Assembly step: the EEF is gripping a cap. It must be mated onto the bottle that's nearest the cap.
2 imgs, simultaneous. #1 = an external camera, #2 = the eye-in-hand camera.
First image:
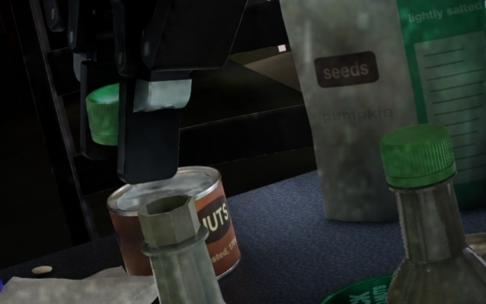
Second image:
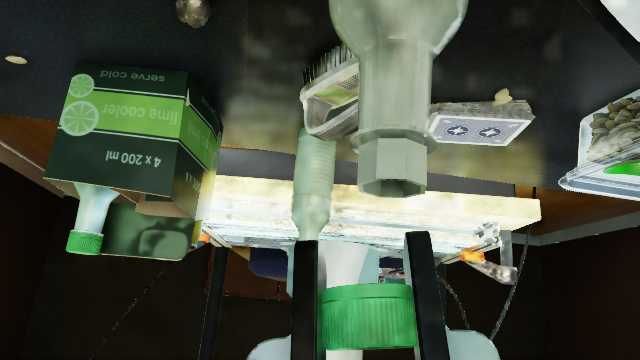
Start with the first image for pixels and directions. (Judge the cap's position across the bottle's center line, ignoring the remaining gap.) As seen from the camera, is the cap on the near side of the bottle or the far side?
far

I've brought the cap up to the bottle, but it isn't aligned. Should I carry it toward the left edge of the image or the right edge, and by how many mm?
The right edge, 6.2 mm

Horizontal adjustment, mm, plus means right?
6.2 mm

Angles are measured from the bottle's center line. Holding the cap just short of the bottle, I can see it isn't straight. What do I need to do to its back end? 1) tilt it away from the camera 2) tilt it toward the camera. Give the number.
1

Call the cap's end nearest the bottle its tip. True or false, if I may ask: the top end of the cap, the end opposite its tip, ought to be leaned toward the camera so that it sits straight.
False

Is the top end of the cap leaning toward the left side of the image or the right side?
Right side

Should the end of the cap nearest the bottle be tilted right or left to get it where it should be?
right
